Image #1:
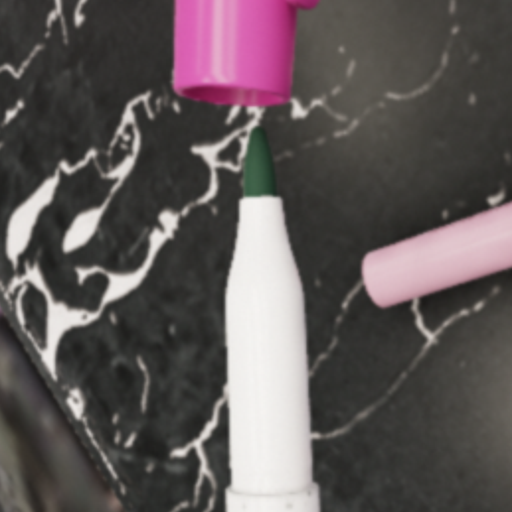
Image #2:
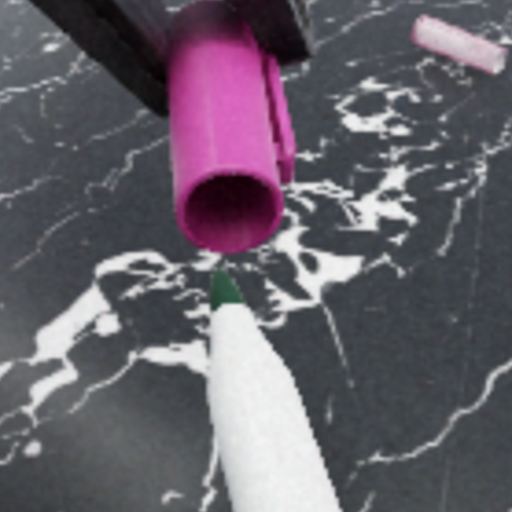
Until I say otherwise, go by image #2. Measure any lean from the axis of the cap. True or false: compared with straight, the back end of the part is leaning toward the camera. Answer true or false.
false
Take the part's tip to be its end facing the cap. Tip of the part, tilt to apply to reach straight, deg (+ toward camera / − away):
-3°
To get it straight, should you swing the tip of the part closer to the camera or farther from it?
farther
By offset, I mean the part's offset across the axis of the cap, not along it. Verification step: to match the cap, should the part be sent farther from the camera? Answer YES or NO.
NO
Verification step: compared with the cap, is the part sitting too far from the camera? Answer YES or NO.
YES
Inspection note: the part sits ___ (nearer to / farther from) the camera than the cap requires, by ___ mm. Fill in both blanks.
Farther from, 6 mm
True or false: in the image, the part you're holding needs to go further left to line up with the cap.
False
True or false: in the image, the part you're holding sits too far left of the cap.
True
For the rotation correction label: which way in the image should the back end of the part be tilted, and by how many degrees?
Left, 5°
